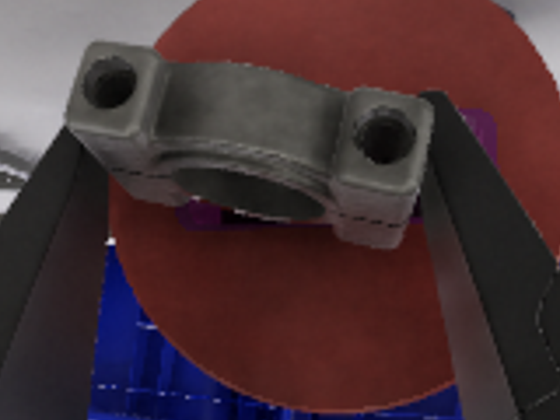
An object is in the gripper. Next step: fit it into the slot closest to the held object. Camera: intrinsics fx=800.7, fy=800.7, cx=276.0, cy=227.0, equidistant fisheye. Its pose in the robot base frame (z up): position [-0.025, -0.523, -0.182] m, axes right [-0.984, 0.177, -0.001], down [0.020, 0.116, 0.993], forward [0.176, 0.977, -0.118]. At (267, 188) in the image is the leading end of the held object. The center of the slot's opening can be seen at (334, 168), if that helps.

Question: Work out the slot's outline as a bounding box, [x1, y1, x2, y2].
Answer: [189, 109, 486, 226]
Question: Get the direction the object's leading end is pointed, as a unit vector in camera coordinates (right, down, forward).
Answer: [0.08, 0.22, 0.97]
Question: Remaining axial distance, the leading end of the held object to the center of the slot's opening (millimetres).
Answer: Can't tell exactly when looking along the axis: about 0 to 15 mm. A side view would settle it.
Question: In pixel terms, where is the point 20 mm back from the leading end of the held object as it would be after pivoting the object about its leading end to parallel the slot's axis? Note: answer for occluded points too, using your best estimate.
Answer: (242, 167)
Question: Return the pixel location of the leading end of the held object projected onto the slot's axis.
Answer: (332, 165)
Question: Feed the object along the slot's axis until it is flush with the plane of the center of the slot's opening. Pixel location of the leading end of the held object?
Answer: (270, 191)
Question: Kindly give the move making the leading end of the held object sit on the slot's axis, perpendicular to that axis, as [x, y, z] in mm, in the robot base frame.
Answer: [-11.4, 0.0, -3.8]
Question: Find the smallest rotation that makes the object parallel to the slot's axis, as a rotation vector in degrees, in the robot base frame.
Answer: [-6, 0, 6]
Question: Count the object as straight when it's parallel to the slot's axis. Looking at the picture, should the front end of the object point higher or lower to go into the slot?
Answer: higher
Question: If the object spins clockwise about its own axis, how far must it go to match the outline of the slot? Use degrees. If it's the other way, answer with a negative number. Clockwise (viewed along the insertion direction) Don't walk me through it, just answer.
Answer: -13
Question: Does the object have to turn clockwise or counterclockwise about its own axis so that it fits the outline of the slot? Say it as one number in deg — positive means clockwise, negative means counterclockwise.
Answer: -13
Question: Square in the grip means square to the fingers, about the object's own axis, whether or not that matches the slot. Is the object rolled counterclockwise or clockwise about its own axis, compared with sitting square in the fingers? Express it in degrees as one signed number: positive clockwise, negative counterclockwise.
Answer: 15
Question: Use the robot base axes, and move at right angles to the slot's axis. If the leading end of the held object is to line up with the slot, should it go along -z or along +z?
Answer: -z
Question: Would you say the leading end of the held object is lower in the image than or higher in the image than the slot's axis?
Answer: Lower
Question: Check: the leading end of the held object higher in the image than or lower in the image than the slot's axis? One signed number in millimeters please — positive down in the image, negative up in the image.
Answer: 3.7
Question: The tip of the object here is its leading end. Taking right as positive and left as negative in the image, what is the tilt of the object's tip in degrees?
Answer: -6°
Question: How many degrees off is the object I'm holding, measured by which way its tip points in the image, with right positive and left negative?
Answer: -6°
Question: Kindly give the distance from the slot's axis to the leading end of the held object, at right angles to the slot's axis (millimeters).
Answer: 12.0
